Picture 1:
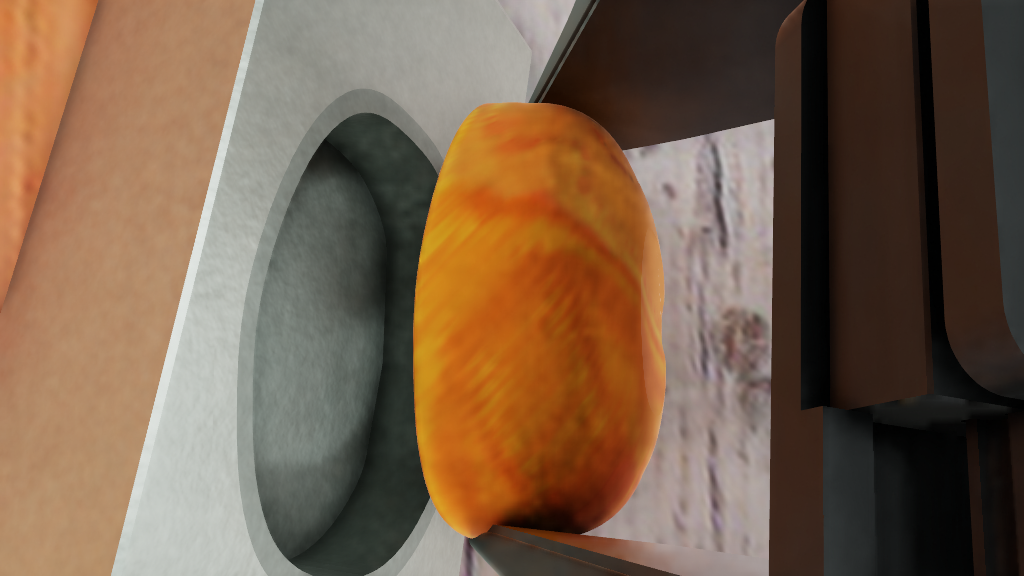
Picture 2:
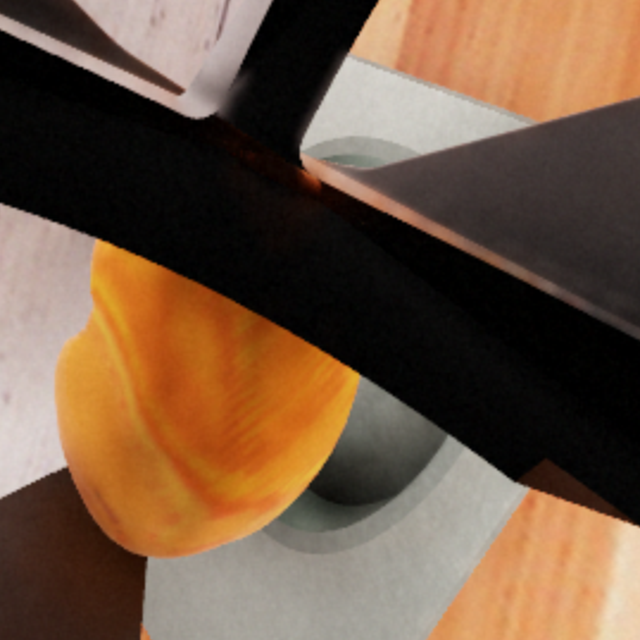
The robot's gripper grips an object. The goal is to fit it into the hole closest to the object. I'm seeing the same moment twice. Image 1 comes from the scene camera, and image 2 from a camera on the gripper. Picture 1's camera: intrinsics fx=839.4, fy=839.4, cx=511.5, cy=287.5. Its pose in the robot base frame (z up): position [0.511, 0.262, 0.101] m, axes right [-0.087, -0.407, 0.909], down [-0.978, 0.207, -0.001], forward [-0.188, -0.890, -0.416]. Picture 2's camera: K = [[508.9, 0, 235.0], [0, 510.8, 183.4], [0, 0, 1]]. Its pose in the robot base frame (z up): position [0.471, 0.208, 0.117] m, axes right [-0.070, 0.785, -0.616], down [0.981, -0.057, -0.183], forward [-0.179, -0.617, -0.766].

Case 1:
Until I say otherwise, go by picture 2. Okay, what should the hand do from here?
Move the object 9 mm toward the viewer. Then push it straight in.
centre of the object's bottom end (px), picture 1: (494, 318)
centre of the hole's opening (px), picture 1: (374, 342)
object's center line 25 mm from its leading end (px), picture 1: (655, 316)
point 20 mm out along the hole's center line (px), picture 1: (495, 346)
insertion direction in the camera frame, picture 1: [-0.91, 0.00, 0.42]
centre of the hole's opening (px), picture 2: (320, 334)
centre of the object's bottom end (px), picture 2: (228, 341)
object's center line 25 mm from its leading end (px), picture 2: (111, 356)
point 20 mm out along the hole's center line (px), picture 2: (257, 339)
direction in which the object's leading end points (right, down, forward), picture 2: [0.61, 0.16, 0.77]
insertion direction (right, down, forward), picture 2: [0.62, 0.18, 0.77]
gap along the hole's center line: 16 mm
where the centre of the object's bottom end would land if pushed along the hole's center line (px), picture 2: (278, 337)
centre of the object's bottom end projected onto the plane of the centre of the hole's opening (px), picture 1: (405, 317)
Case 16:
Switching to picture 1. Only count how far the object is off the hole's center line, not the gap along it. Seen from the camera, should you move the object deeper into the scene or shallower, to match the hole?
Shallower
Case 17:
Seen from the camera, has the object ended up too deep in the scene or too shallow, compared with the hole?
Too deep
